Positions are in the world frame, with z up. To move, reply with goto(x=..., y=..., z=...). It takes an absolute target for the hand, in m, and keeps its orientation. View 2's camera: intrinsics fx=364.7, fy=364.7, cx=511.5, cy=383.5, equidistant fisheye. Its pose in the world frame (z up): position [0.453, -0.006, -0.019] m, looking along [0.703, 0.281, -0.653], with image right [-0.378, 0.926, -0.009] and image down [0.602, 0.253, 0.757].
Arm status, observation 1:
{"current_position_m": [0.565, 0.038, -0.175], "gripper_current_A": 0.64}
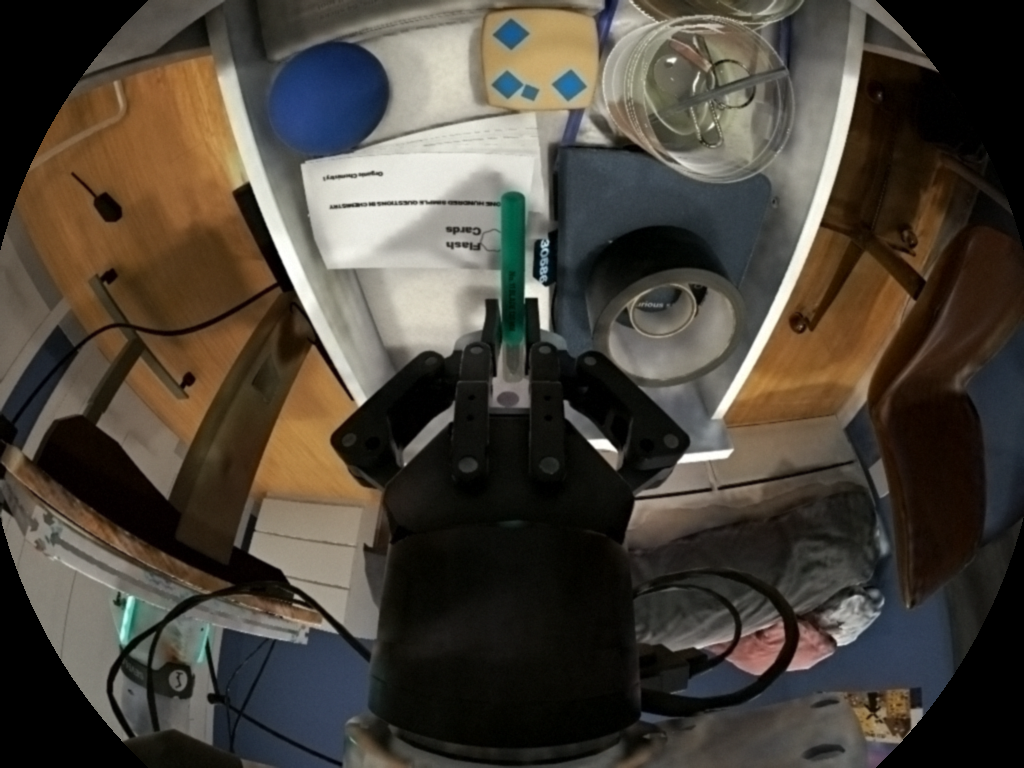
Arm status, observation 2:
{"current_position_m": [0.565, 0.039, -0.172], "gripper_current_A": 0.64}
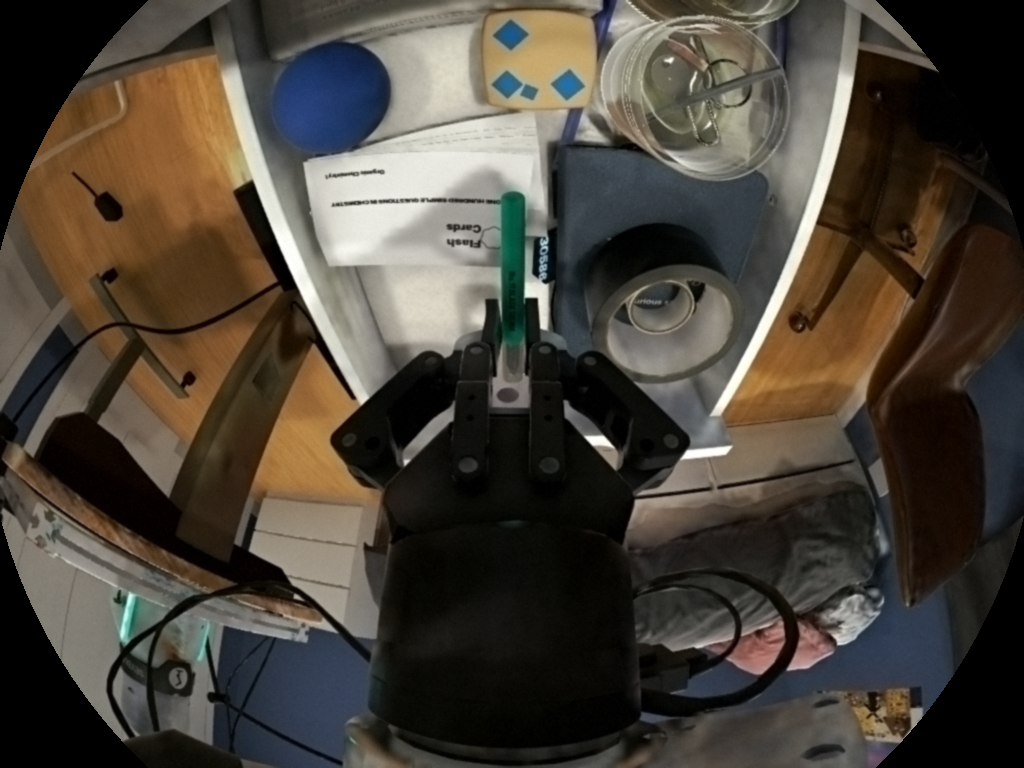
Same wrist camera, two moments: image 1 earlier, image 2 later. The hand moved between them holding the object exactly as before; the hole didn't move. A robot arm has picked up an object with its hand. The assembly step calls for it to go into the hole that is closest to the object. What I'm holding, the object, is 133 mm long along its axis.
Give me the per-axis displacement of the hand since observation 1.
[0.000, 0.001, 0.003]
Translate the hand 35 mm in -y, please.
goto(x=0.565, y=0.004, z=-0.172)
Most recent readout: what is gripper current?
0.64 A
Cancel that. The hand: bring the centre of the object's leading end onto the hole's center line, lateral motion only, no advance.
goto(x=0.566, y=0.036, z=-0.175)
